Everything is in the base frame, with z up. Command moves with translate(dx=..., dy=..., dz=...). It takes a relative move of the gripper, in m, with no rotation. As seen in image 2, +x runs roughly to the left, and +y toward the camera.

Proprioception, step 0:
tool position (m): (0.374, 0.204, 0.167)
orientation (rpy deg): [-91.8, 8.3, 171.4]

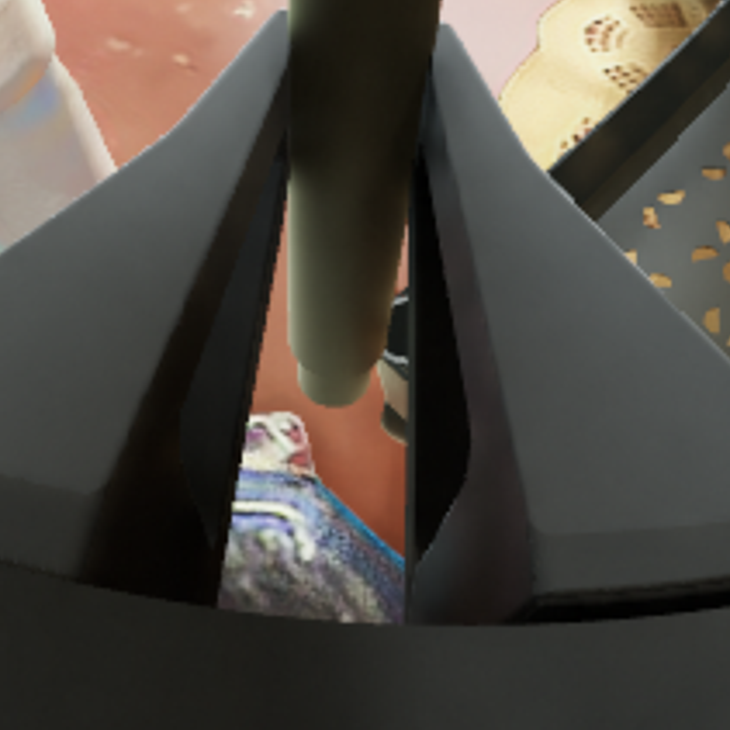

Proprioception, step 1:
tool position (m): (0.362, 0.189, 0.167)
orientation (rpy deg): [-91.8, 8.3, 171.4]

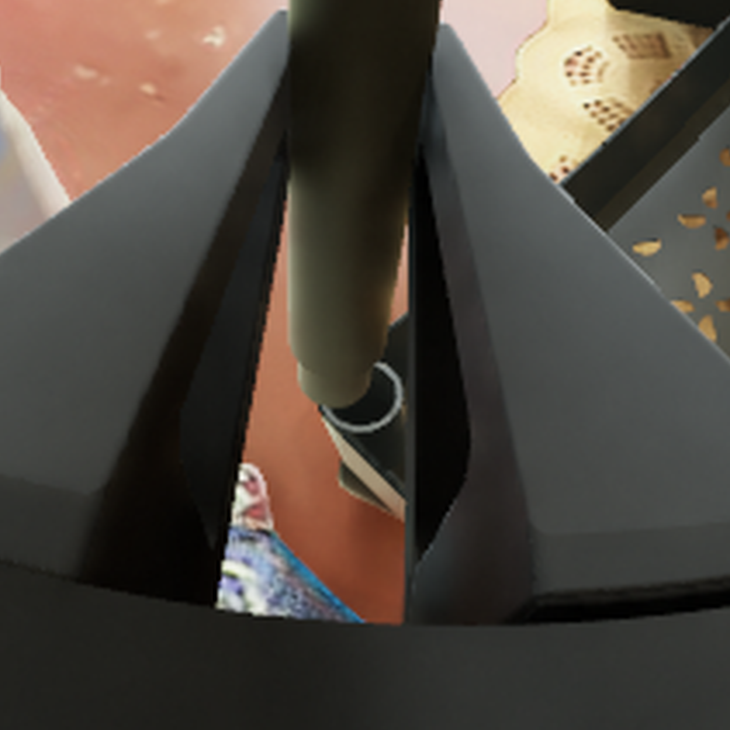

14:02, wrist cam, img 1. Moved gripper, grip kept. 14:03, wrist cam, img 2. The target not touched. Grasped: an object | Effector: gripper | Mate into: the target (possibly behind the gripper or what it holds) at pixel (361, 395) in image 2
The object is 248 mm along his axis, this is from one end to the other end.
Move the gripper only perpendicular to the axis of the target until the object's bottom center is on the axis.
translate(dx=-0.004, dy=-0.004, dz=0.000)
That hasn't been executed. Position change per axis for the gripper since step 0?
(-0.012, -0.015, 0.000)
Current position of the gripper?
(0.362, 0.189, 0.167)
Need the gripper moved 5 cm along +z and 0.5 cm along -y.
translate(dx=0.000, dy=-0.005, dz=0.050)
